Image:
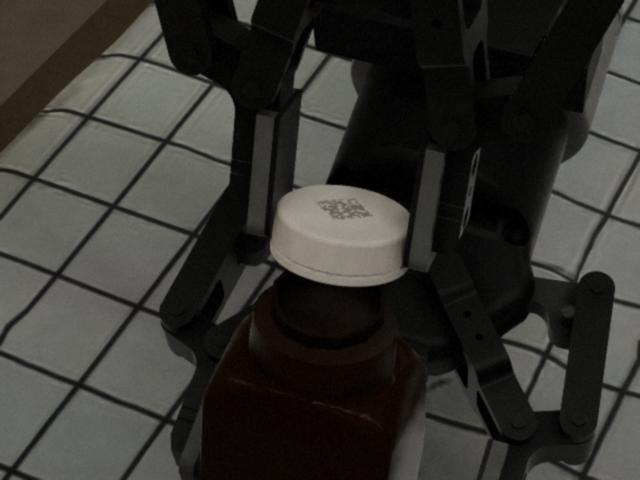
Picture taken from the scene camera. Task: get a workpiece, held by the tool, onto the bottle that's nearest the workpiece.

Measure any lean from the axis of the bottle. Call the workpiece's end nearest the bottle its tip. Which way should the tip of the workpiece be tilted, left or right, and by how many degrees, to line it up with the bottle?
Right, 3.6 degrees
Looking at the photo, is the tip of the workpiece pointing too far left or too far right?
It's pointing too far left.
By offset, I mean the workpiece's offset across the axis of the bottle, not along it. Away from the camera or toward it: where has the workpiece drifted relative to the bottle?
Toward it
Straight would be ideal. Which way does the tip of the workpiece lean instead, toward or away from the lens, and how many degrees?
Toward the lens, 17.1°
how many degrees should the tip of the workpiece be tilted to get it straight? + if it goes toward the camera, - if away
-17.1°
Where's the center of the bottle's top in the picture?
[328, 296]
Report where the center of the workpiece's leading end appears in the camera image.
[339, 254]
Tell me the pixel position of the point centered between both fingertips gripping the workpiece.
[346, 221]
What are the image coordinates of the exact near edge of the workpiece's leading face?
[339, 286]
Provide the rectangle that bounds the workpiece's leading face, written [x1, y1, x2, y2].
[269, 223, 409, 287]
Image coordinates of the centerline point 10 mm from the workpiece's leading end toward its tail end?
[344, 221]
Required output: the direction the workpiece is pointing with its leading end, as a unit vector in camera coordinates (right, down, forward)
[-0.12, 0.90, 0.43]
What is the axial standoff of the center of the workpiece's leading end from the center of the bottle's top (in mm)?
18.3 mm
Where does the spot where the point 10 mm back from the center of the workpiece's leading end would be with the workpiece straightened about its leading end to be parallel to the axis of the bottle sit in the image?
[341, 227]
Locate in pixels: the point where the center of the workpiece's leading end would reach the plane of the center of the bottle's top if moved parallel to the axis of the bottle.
[336, 301]
